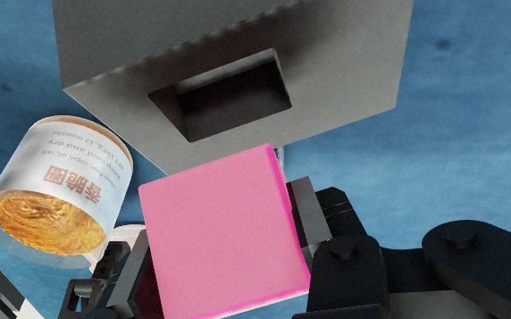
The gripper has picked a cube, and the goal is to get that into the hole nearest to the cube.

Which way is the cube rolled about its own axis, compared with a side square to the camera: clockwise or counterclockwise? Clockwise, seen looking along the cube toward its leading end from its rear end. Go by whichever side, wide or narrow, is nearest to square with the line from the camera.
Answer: Counterclockwise

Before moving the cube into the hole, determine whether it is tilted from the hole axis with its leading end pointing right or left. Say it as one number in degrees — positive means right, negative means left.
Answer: -1

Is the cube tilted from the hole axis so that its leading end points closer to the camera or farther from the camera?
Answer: Closer

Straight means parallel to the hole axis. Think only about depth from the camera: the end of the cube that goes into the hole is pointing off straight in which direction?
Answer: Toward the camera

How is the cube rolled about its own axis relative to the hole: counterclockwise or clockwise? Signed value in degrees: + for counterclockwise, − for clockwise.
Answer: -1

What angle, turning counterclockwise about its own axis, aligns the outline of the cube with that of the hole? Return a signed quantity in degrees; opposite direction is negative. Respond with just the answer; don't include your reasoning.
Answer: +1

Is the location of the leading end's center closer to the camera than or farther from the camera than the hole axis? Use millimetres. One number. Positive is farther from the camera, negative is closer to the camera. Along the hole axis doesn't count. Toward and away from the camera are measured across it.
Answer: -8.3

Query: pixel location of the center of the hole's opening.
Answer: [226, 101]

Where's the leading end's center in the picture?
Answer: [218, 179]

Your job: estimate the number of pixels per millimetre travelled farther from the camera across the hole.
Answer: 1.5

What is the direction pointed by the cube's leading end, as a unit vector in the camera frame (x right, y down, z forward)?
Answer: [-0.26, -0.90, 0.34]

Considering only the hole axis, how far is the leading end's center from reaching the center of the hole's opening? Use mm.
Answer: 28.8 mm

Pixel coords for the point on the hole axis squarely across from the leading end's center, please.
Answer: [249, 181]

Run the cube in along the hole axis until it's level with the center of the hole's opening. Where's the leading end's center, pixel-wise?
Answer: [196, 95]

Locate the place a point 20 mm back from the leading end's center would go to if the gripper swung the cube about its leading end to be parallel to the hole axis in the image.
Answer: [236, 247]
